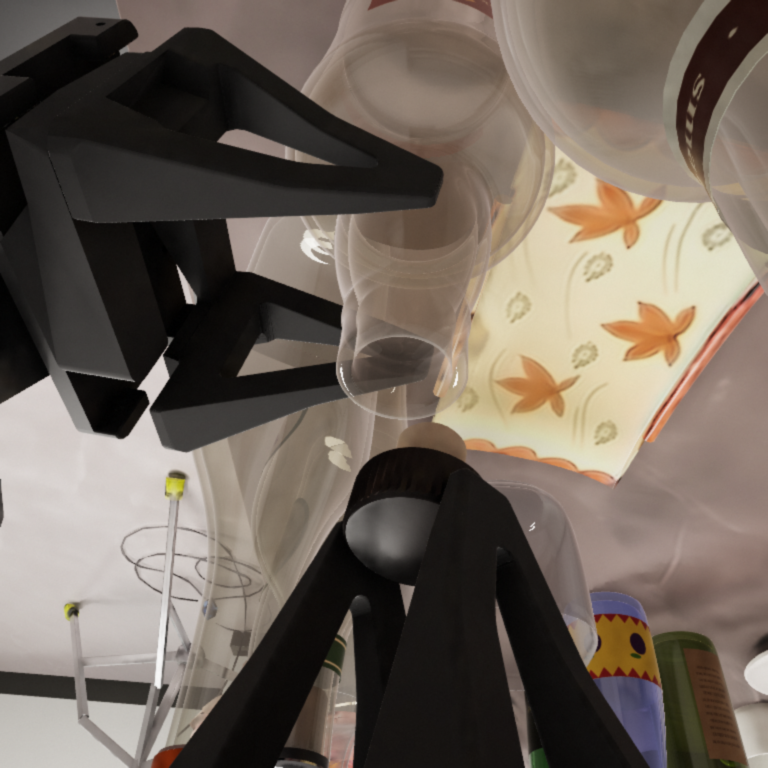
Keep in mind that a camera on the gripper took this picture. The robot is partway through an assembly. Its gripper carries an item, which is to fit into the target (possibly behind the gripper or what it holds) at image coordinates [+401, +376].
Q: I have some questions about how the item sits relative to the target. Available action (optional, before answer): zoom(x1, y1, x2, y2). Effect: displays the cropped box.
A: zoom(260, 250, 580, 570)
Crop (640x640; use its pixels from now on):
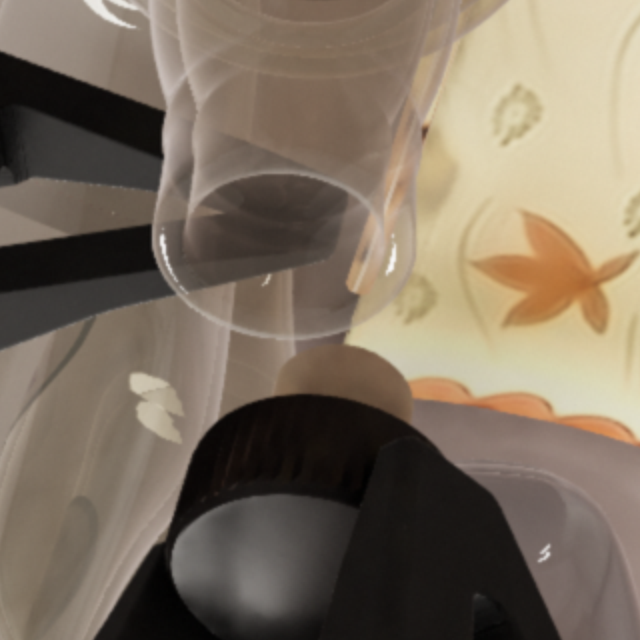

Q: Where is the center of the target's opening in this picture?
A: (283, 252)

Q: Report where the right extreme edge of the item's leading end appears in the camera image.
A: (414, 401)

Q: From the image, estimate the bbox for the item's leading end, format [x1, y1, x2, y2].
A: [276, 339, 414, 441]

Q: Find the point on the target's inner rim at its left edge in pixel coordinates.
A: (182, 246)

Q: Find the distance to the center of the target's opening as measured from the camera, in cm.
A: 15.4 cm

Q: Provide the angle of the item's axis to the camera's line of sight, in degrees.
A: 44°

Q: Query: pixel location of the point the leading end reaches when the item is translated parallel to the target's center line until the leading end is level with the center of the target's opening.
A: (347, 306)

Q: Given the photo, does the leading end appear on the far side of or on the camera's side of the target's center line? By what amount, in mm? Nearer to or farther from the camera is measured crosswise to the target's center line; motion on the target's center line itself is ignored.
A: far side, 8.1 mm

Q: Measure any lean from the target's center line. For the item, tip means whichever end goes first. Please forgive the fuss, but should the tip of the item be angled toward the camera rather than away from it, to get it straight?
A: Yes

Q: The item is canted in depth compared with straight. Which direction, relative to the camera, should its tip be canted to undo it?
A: Toward the camera

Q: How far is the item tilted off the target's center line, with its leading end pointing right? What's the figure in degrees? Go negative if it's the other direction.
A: 6

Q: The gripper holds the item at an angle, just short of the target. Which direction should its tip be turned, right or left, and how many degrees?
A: Left, 6 degrees

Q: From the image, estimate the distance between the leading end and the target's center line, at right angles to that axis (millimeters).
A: 11.2 mm
